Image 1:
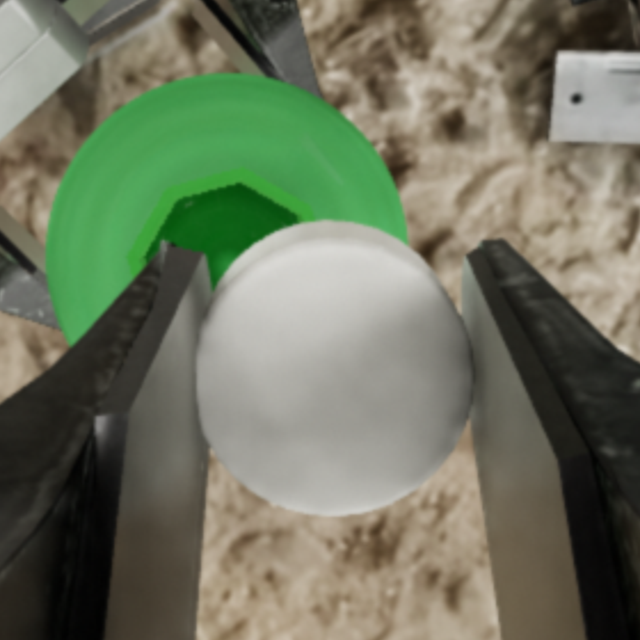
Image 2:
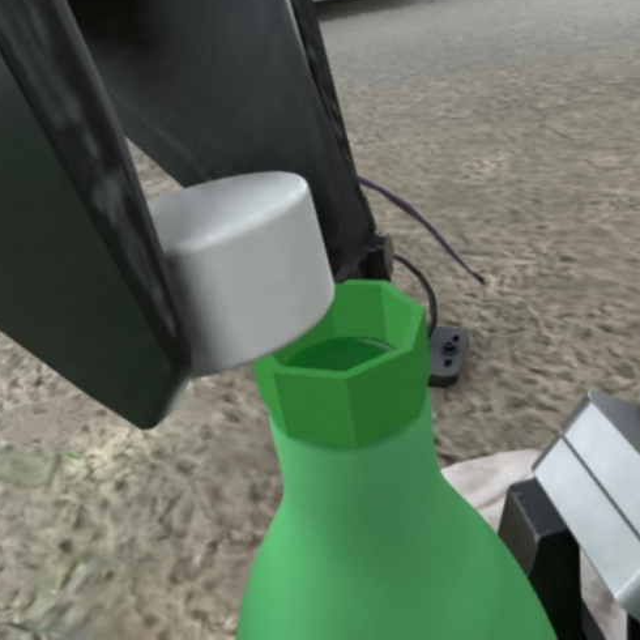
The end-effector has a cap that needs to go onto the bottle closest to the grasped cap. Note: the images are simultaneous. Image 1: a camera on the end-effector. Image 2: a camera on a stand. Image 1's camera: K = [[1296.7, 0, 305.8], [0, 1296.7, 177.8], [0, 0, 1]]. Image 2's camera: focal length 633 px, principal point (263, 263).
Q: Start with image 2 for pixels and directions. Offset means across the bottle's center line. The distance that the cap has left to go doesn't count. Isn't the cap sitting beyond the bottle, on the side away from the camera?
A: No
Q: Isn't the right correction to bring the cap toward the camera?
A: No
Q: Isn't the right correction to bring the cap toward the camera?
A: No
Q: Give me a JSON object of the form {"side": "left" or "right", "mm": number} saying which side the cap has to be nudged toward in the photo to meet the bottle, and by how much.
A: {"side": "right", "mm": 14.4}
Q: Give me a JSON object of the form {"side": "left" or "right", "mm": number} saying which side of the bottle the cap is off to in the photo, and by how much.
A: {"side": "left", "mm": 14.4}
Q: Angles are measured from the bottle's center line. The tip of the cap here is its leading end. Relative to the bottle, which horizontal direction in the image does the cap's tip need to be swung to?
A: Left
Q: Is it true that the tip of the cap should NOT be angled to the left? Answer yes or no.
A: no
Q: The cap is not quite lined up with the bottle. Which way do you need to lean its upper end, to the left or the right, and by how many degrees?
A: To the right, 4.1°
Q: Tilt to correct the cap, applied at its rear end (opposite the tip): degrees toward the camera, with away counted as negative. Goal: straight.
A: 7.5°
